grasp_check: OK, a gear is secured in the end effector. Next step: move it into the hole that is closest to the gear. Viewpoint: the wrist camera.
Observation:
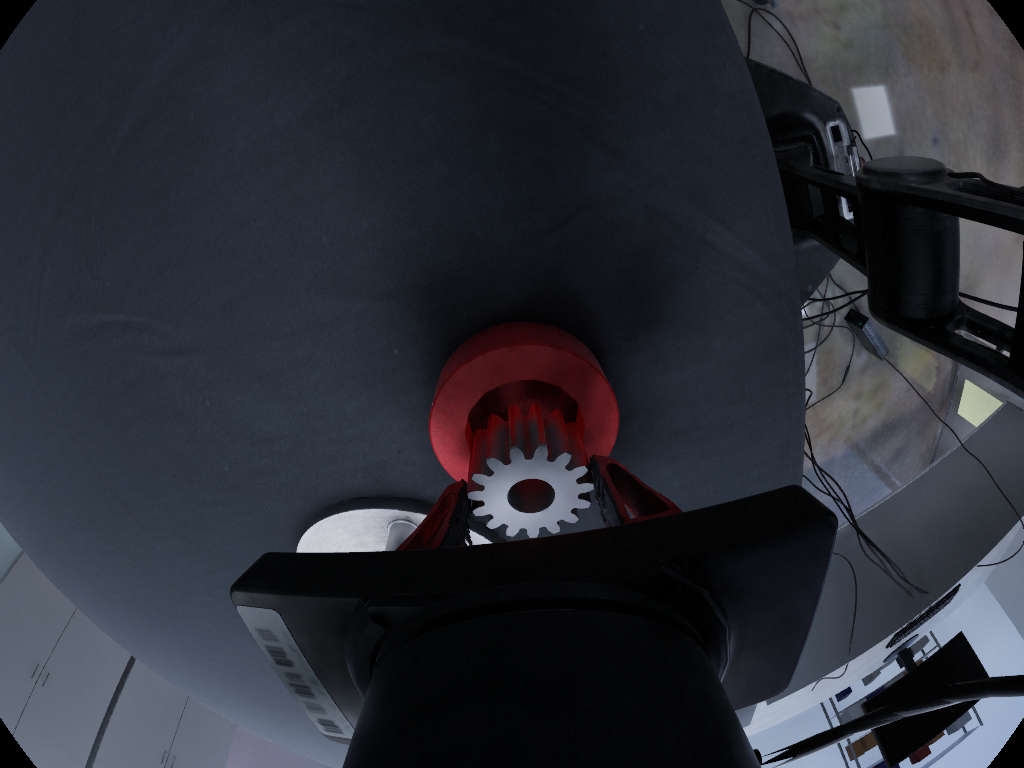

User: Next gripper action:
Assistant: Shift the gear 6.0 mm closer to the camera. Then guide it straight in.

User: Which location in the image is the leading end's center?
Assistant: (527, 450)

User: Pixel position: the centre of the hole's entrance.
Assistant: (525, 433)

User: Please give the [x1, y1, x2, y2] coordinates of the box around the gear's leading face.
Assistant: [471, 402, 582, 492]

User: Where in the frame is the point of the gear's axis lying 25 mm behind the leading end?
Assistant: (531, 495)

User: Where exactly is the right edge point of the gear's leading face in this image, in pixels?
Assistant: (583, 444)

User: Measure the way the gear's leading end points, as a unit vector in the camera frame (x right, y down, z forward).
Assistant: [-0.02, -0.47, 0.88]

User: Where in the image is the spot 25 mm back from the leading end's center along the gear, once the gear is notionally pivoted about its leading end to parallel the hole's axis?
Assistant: (532, 495)

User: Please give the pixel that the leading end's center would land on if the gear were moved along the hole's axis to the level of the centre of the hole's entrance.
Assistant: (526, 446)

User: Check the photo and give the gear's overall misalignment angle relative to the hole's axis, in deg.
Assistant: 1°
